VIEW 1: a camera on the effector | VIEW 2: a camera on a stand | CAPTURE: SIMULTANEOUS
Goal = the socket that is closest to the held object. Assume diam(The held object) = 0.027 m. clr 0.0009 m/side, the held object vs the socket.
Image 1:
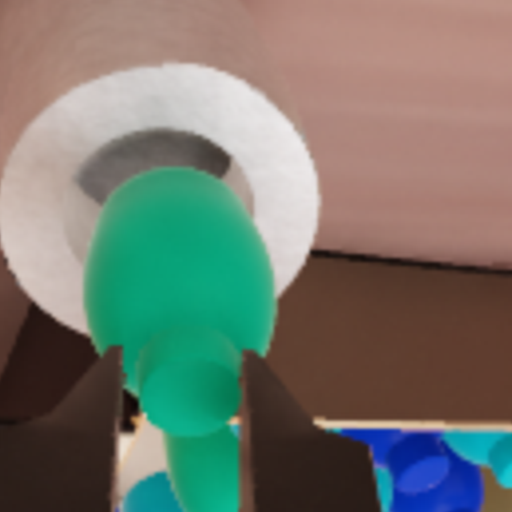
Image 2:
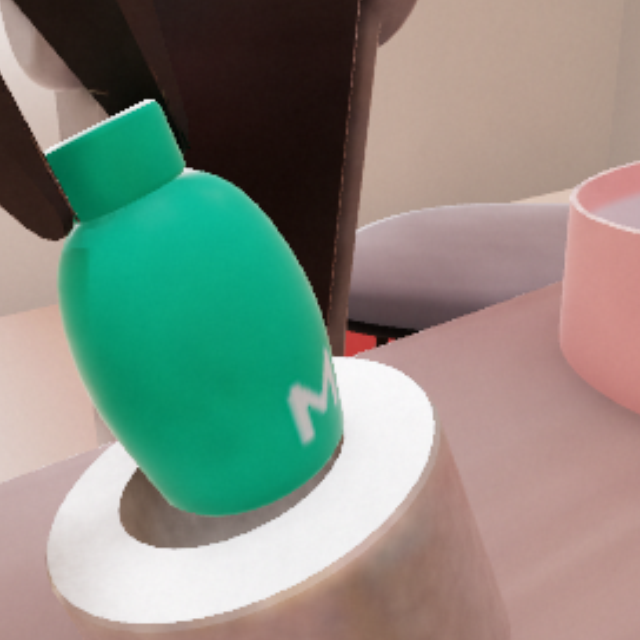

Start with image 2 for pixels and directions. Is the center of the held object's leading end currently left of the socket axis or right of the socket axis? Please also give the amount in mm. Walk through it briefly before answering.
Leading end at (252, 454), socket at (226, 463)
Gap along the axis ≈ 0.2 mm
Pushed straight in, it lands at (253, 455)
Its miss has a component of 26.9 px right
Scale that way ≈ 8.36 px/mm
Offset = 26.9 / 8.36 = 3.2 mm
Answer: right, 3.2 mm

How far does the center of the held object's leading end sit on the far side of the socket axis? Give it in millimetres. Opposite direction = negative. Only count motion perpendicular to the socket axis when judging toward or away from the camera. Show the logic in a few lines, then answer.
Image 2: leading end at (252, 454), socket at (226, 463)
Image 1: leading end at (172, 230), socket at (158, 215)
Let g be the gap along the axis, d the offset away from image 2's camera, and s the offset to the right in image 2
s ≈ 3.2 mm
In image 2 it looks -0.4 mm out along the axis: 0.87 g + 0.49 d - 0.01 s = -0.4
In image 1 it looks 2.6 mm out along the axis: 0.5 g - 0.65 d + 0.57 s = 2.6
Solving: g = 0.2 mm, d = -1.1 mm
Answer: -1.1

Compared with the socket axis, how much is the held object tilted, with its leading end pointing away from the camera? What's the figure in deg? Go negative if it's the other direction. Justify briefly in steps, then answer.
Leading end at (252, 454)
30 mm back along its center line: (143, 225)
If it were straight, that would be at (145, 223)
The difference has a component of 0.6 px towards the camera
At about 1.4 px/mm, that's 0.6 / 1.4 = 0.4 mm
Its tail end leans asin(0.4 / 30) = 1° that way, so its leading end points away from the camera
Answer: 1

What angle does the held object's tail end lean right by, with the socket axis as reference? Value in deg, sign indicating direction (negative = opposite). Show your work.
Leading end at (252, 454)
30 mm back along its center line: (143, 225)
If it were straight, that would be at (145, 223)
The difference has a component of 3.1 px left
At about 9.54 px/mm, that's 3.1 / 9.54 = 0.3 mm
Its tail end leans asin(0.3 / 30) = 1° that way, so its leading end points right
Answer: -1

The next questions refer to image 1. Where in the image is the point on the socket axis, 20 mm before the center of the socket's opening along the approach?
(168, 288)

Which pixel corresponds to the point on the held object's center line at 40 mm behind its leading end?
(190, 394)

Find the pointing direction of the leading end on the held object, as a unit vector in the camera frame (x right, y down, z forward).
[-0.11, -0.44, 0.89]

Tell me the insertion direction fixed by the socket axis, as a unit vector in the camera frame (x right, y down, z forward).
[-0.13, -0.43, 0.89]

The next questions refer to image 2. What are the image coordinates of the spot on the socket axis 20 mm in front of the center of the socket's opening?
(157, 318)

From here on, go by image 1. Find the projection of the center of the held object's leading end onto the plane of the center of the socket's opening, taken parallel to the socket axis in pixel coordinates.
(172, 230)

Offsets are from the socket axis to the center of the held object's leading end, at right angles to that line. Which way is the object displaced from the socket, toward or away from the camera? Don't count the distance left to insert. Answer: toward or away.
away

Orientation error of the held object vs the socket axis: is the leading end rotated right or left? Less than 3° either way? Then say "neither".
neither
